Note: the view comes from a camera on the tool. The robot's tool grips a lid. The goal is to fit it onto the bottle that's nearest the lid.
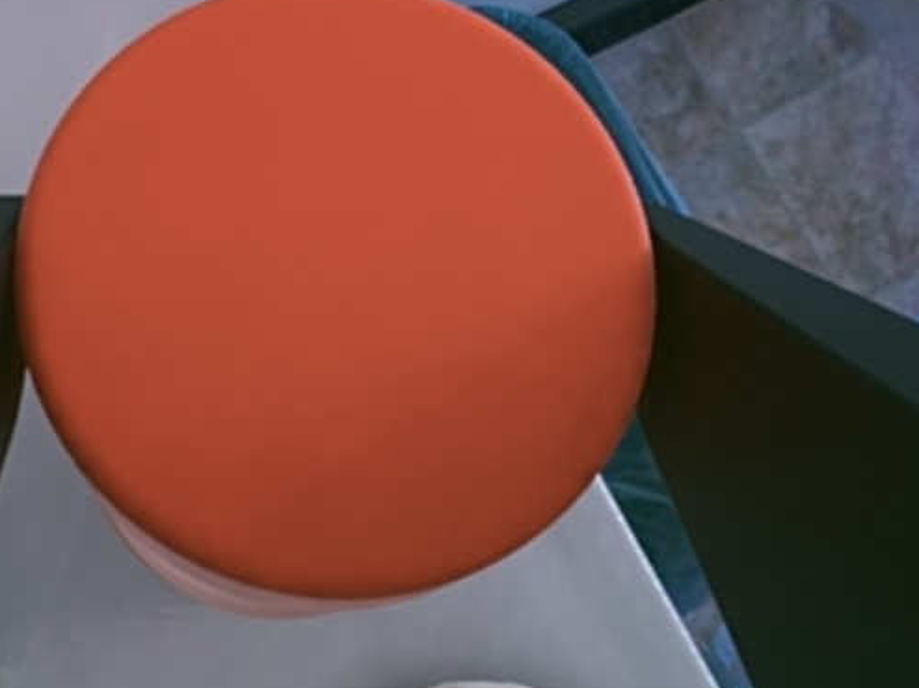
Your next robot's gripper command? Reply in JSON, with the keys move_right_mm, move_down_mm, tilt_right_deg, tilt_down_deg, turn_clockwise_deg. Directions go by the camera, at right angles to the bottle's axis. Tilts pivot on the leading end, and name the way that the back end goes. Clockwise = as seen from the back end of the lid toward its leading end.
{"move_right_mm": -0.3, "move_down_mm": 9.5, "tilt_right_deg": 4, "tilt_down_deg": 10, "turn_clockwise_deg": 0}
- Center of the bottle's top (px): (285, 406)
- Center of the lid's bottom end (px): (323, 302)
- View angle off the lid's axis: 16 degrees

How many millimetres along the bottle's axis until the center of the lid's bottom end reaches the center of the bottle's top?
Hard to tell from nearly end-on: probably 20 to 36 mm. A side view would help.
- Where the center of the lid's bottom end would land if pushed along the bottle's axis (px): (287, 327)
